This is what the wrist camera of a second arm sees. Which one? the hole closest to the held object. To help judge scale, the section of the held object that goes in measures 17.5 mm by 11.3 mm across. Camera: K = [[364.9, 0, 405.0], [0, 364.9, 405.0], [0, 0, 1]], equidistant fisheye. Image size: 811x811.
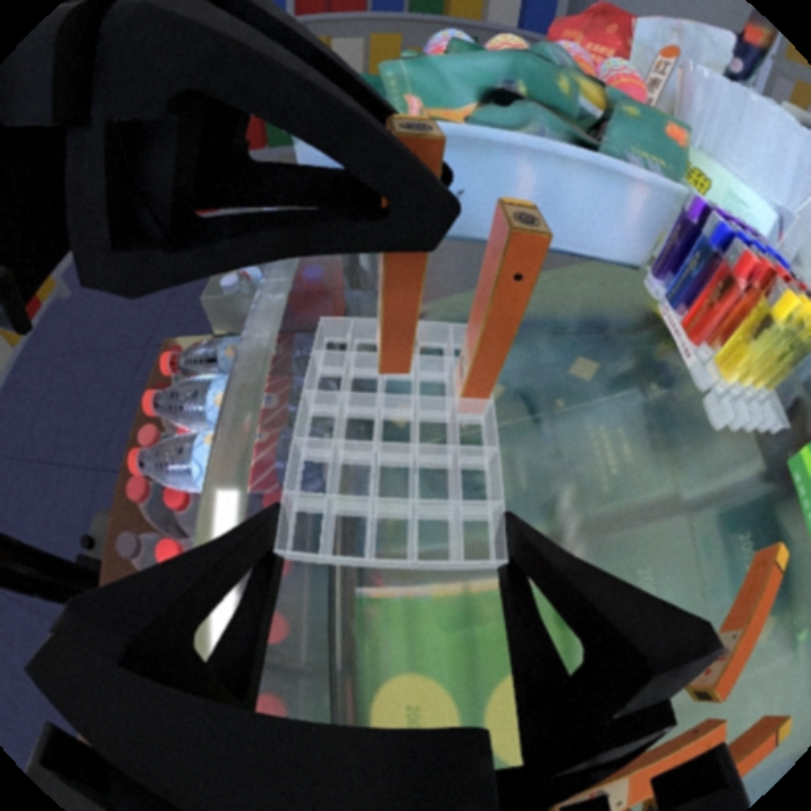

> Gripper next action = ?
Roll the held object 7° clockwise, as seen from its upper end. Shift the held object 3 mm to the right and 3 mm toward the viewer. Then push it straight in.
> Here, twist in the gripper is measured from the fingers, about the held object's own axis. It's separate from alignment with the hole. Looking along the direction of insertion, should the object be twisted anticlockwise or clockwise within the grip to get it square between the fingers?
clockwise
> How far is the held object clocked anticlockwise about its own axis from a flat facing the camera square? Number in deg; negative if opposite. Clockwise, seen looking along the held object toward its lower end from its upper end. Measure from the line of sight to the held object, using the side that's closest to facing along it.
7
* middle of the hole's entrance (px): (399,373)
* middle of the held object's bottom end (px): (393,355)
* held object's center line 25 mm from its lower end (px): (397,304)
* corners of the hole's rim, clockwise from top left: (383,354), (417,356), (416,395), (380,393)
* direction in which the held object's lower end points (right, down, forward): [-0.08, 0.53, 0.84]
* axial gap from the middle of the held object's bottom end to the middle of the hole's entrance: 7 mm
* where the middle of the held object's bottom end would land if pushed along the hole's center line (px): (392,368)
